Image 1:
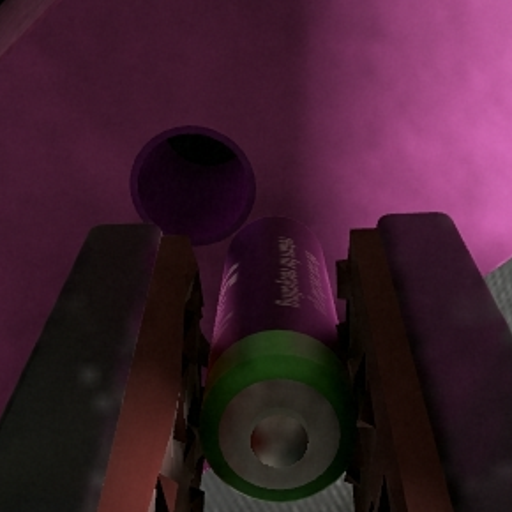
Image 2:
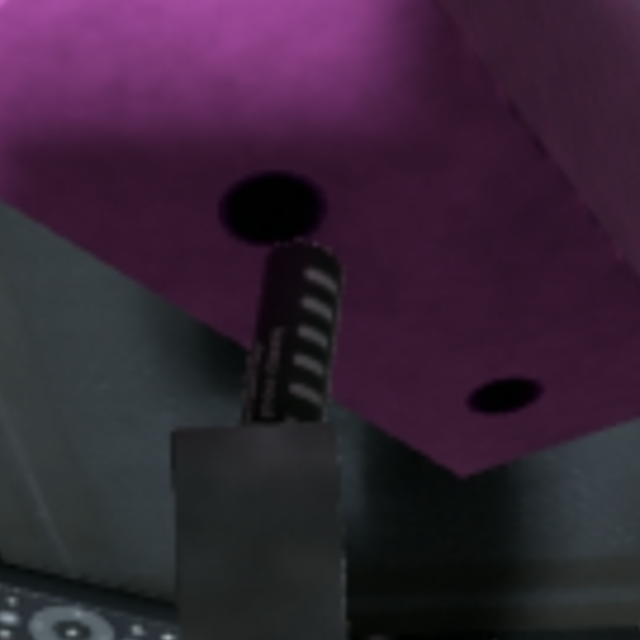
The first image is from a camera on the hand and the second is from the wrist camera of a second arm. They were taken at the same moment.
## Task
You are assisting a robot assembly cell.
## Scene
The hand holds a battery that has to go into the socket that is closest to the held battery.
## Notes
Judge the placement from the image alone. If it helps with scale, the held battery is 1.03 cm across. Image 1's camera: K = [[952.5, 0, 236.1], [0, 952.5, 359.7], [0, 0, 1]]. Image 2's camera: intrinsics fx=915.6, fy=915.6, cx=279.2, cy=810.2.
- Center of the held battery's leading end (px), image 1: [274, 262]
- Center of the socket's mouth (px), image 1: [192, 188]
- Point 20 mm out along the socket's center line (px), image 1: [176, 259]
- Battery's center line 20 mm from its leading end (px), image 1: [276, 321]
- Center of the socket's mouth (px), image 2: [272, 211]
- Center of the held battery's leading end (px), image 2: [303, 266]
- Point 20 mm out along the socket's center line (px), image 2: [279, 356]
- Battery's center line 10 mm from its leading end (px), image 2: [292, 344]
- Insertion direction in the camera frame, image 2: [-0.05, -1.00, 0.05]
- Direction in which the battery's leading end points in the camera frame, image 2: [0.13, -0.99, 0.06]
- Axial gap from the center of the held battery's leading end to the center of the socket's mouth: 14.2 mm
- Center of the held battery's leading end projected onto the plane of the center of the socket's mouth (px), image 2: [298, 156]
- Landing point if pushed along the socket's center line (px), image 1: [275, 212]
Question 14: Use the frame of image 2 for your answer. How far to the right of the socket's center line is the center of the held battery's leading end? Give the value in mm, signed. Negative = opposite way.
+3.6
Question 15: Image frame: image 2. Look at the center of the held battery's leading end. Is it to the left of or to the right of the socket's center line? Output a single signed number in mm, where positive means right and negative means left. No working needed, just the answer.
+3.6
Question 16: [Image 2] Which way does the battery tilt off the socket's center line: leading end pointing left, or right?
Right
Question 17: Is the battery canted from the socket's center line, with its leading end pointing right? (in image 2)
Yes
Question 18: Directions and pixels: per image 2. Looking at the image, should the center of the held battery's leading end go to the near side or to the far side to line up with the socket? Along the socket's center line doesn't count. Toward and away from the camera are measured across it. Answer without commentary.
Far side
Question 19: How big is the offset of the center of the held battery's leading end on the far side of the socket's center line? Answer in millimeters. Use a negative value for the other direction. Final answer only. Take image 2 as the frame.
-9.5
